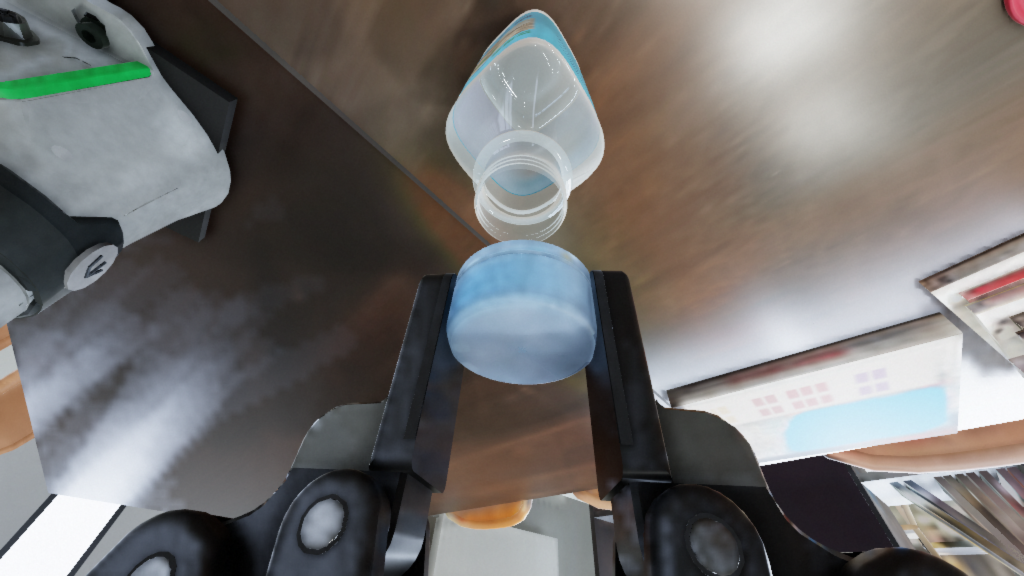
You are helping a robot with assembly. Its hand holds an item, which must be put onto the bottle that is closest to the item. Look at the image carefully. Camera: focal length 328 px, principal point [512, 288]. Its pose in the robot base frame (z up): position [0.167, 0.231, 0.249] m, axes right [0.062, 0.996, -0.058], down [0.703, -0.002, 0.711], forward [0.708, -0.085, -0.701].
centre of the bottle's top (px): [520, 209]
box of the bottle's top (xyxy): [474, 165, 567, 246]
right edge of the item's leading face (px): [591, 296]
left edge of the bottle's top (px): [473, 207]
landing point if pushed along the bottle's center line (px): [527, 217]
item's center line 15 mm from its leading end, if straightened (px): [521, 346]
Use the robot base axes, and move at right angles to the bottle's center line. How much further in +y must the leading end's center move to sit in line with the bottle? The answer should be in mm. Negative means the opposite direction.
-2.0
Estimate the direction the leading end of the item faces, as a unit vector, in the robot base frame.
[-0.02, 0.01, -1.00]
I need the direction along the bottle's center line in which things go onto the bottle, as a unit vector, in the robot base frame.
[0.00, 0.00, -1.00]
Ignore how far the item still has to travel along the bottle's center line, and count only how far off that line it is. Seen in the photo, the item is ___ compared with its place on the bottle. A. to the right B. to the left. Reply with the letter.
A
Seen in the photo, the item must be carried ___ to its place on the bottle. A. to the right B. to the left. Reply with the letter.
B
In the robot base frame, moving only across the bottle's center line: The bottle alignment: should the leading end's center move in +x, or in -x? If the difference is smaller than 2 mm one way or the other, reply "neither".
-x
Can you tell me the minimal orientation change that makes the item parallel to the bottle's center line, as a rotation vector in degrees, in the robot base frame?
[0, -1, 0]
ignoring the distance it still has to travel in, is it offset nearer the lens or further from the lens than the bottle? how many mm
further from the lens, 2.6 mm
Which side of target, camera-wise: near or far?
Far.
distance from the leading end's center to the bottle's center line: 3.4 mm
